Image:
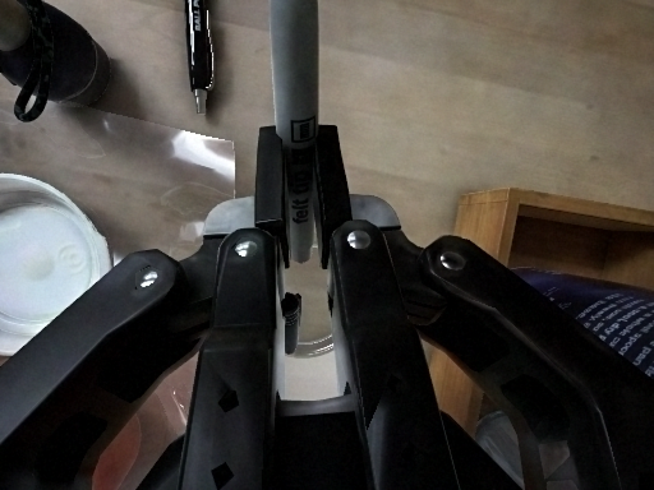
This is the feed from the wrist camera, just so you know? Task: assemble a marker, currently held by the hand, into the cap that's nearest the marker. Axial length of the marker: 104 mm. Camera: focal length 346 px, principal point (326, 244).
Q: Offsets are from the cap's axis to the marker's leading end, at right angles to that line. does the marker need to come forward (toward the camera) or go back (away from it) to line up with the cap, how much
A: forward, 1.4 mm

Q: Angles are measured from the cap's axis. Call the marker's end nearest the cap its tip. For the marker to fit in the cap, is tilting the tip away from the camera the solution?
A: No

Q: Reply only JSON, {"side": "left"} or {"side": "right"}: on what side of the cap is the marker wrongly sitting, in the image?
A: {"side": "right"}
